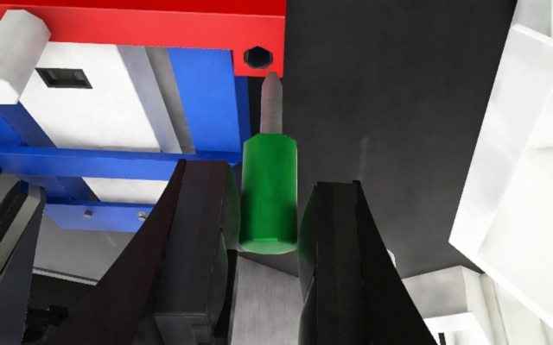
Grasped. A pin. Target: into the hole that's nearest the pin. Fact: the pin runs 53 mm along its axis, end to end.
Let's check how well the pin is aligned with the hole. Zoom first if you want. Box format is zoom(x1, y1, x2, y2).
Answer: zoom(190, 0, 380, 190)
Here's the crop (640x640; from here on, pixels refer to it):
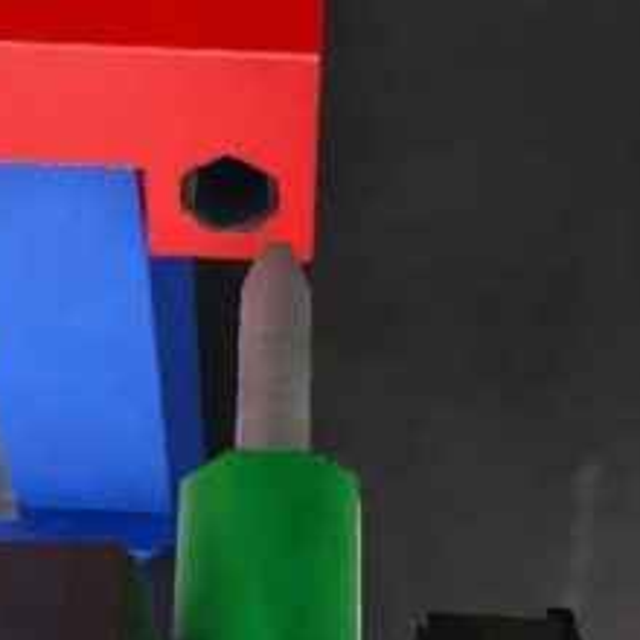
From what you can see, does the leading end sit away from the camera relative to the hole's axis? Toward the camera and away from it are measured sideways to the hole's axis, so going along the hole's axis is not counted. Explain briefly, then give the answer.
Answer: Leading end at x=276, y=247, hole at x=229, y=198
Gap along the axis ≈ 8.9 mm
Pushed straight in, it lands at x=281, y=177
Its miss has a component of 25.5 px toward the camera
Scale that way ≈ 8.23 px/mm
Offset = 25.5 / 8.23 = 3.1 mm
Final answer: No
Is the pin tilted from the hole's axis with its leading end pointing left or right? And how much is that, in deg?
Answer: 2° left
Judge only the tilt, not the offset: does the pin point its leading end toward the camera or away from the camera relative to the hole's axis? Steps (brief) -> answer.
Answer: Leading end at x=276, y=247
30 mm back along its center line: x=270, y=552
If it were straight, that would be at x=259, y=527
The difference has a component of 26.1 px away from the camera
At about 6.96 px/mm, that's 26.1 / 6.96 = 3.8 mm
Its tail end leans asin(3.8 / 30) = 7° that way, so its leading end points toward the camera
Final answer: Toward
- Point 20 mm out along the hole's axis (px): x=214, y=361
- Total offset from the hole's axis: 5.6 mm
